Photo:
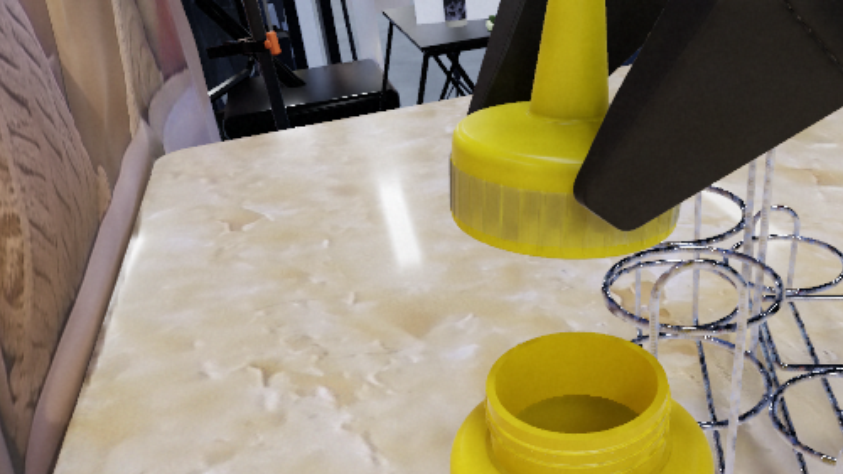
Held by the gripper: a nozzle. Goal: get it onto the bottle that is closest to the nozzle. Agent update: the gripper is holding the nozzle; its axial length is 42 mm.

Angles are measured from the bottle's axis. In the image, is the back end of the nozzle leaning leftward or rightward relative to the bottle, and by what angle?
Rightward, 6°
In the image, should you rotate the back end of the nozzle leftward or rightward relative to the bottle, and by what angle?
Leftward, 6°
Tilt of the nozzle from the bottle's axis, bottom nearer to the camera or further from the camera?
Nearer
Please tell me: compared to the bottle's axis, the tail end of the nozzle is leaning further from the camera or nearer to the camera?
Further
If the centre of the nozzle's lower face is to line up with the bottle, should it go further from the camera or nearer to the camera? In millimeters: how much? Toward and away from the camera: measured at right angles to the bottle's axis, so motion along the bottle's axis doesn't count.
17.9 mm nearer
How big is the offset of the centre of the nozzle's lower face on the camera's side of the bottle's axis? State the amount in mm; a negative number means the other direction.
-17.9
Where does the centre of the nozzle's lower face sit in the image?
(562, 213)
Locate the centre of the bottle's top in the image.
(575, 380)
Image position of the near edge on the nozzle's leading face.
(564, 260)
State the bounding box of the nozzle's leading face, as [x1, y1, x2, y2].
[450, 176, 677, 260]
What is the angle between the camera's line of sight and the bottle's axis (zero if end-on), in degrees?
53
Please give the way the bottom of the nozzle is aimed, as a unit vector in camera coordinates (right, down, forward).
[0.01, 0.88, 0.48]
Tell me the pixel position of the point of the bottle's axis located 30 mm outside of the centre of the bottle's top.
(568, 216)
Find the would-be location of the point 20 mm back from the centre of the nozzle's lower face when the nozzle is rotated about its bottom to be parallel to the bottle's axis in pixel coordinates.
(557, 97)
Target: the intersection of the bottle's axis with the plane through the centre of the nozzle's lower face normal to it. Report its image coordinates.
(570, 260)
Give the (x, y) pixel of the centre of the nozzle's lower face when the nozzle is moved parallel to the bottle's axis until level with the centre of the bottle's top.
(566, 323)
